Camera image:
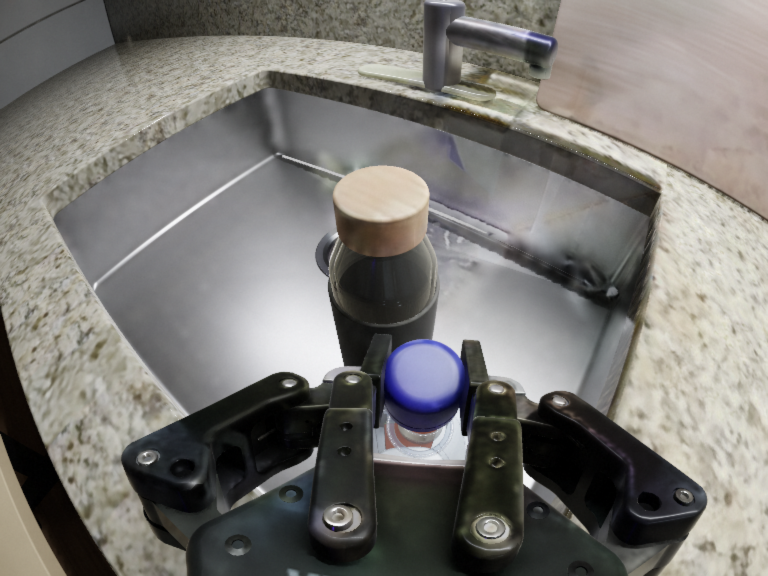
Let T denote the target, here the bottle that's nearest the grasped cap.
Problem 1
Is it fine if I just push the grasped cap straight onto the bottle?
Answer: Not yet. Shift the grasped cap 1.3 mm right. Then slide it straight on.

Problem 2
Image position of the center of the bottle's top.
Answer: [422, 411]

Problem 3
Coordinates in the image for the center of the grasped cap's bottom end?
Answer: [422, 396]

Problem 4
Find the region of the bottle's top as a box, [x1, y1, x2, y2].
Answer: [394, 385, 451, 437]

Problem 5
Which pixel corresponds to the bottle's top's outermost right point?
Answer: [451, 415]

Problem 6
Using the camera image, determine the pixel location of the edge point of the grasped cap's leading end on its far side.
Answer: [427, 362]

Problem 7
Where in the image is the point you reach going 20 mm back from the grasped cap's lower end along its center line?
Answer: [424, 374]

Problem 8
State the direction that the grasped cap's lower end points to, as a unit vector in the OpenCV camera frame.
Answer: [0.05, 0.63, 0.77]

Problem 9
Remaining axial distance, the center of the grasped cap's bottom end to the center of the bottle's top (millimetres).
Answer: 17.2 mm

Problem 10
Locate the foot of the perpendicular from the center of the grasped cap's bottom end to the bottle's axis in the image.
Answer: [425, 395]

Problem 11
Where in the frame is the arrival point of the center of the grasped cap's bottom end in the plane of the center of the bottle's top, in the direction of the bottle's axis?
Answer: [419, 412]
